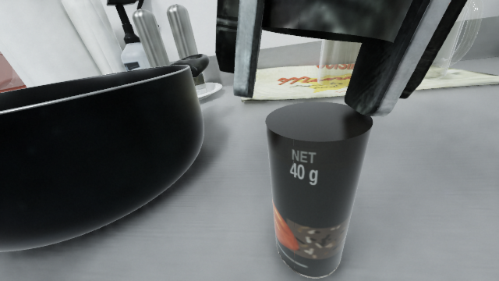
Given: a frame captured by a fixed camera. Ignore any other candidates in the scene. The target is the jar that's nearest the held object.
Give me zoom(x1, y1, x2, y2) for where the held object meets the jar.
zoom(190, 0, 420, 230)
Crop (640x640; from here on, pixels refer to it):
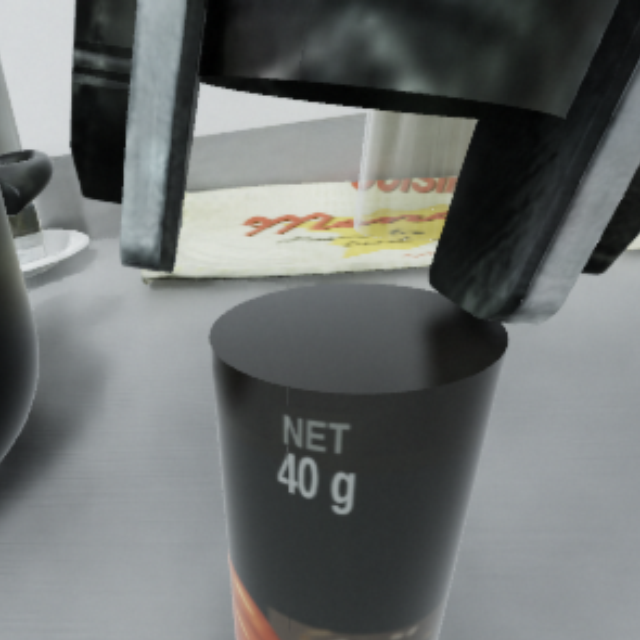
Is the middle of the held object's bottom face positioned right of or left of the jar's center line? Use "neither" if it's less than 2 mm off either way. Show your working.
Bottom at [361, 100], jar at [344, 325]
Gap along the axis ≈ 28.8 mm
Pushed straight on, it lands at [347, 326]
Its miss has a component of 3.2 px right
Scale that way ≈ 7.21 px/mm
Offset = 3.2 / 7.21 = 0.4 mm
=> neither
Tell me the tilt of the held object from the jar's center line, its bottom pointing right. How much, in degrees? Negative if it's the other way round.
-13
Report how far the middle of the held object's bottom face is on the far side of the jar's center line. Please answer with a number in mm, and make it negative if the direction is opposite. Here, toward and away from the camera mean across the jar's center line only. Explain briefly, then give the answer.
Bottom at [361, 100], jar at [344, 325]
Gap along the axis ≈ 28.8 mm
Pushed straight on, it lands at [347, 326]
Its miss has a component of 1.3 px toward the camera
Scale that way ≈ 2.63 px/mm
Offset = 1.3 / 2.63 = 0.5 mm
=> -0.5
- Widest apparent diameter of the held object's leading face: 372 px
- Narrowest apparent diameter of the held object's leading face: 22 px
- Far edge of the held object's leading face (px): [358, 107]
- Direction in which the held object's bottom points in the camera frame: [-0.11, 0.86, 0.50]
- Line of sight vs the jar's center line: 67°
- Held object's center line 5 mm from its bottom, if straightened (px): [364, 49]
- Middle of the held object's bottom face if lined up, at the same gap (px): [357, 101]
